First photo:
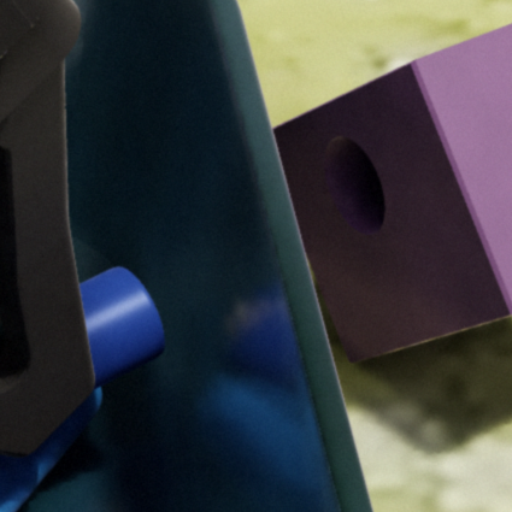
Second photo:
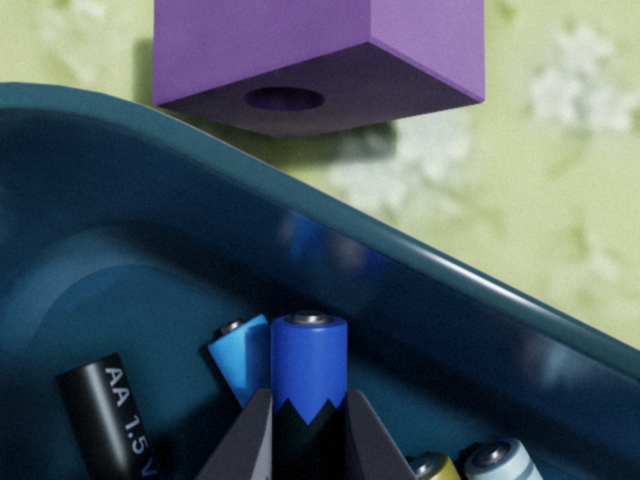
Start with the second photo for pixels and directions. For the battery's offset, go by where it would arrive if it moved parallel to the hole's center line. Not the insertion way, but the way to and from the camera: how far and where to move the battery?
2.6 mm closer to the camera

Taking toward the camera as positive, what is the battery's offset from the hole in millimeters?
-2.6 mm

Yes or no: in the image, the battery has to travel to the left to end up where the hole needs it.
Yes

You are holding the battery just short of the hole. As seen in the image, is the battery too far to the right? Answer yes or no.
Yes

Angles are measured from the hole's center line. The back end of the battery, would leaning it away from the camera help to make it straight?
No
